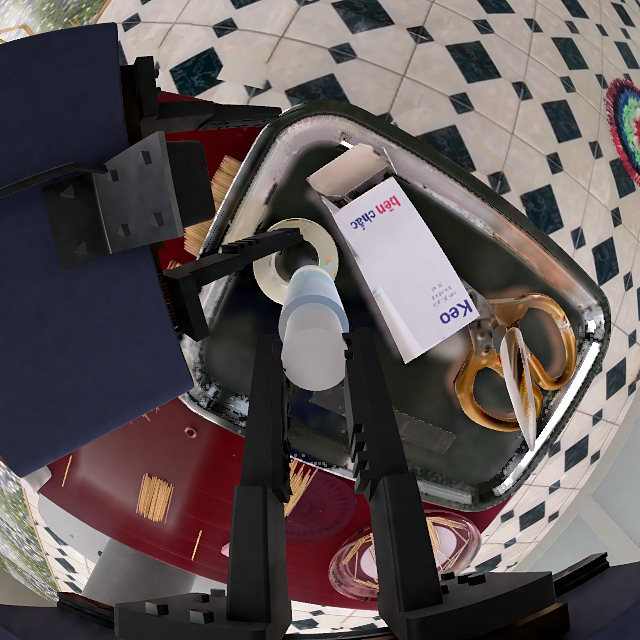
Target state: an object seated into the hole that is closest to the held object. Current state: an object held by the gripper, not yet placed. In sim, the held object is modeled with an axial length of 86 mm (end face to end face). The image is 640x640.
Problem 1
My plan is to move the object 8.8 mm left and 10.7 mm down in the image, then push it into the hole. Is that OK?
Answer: No. That move goes the wrong way. Tilt the object's tail end 5 degrees up in the image, pivoting on its leading end. Move the object 8.8 mm left and 10.7 mm up in the image. Then slide it straight in.
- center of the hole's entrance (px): (295, 262)
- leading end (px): (311, 286)
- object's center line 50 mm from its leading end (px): (312, 316)
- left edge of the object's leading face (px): (289, 286)
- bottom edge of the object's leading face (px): (311, 307)
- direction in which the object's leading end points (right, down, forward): [-0.03, -0.31, 0.95]
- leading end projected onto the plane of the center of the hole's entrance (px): (311, 281)
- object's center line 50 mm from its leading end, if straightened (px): (311, 303)
